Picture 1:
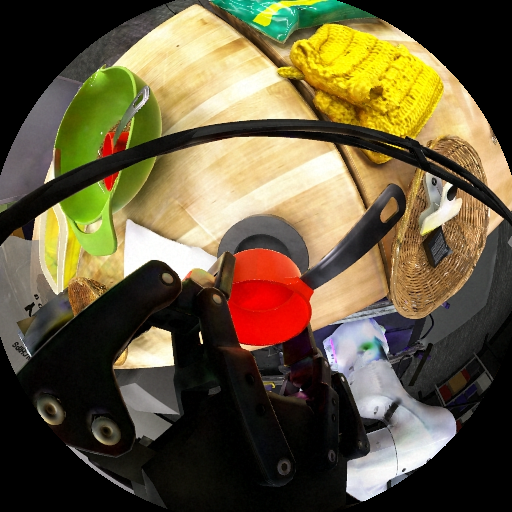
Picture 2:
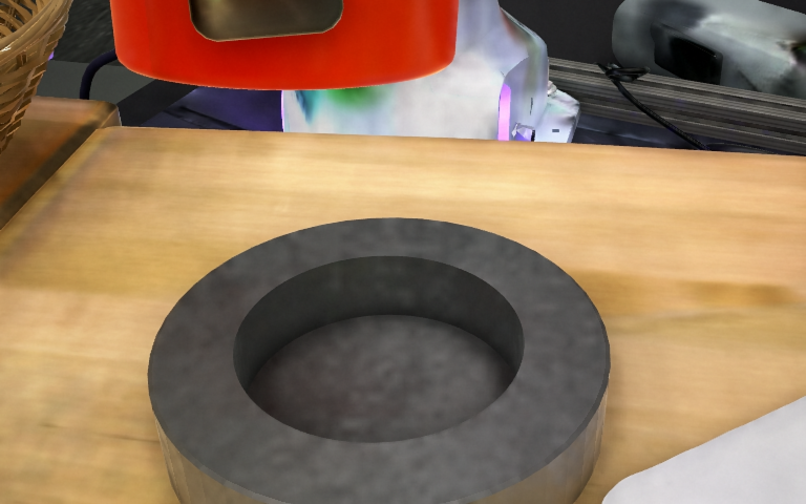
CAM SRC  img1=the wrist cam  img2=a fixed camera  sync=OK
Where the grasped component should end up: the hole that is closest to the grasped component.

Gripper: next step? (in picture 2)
Tilt the grasped component's rear end 4.3° to the left and 14.1° nearer to the camera, pivoting on its leading end. Move the grasped component 13 mm to the right and 4 mm further from the camera. Then slide it straight in.
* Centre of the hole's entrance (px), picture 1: (261, 263)
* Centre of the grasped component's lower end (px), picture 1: (259, 284)
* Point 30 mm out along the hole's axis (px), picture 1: (257, 275)
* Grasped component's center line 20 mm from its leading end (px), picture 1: (258, 305)
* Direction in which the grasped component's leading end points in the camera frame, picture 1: [0.02, -0.54, 0.84]
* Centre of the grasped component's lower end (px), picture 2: (288, 60)
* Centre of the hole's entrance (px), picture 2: (378, 338)
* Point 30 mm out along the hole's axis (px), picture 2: (371, 225)
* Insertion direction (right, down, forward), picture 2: [0.03, 0.82, 0.57]
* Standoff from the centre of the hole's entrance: 69 mm
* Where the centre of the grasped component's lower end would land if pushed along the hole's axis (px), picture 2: (319, 355)
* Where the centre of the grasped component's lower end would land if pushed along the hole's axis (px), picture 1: (267, 252)
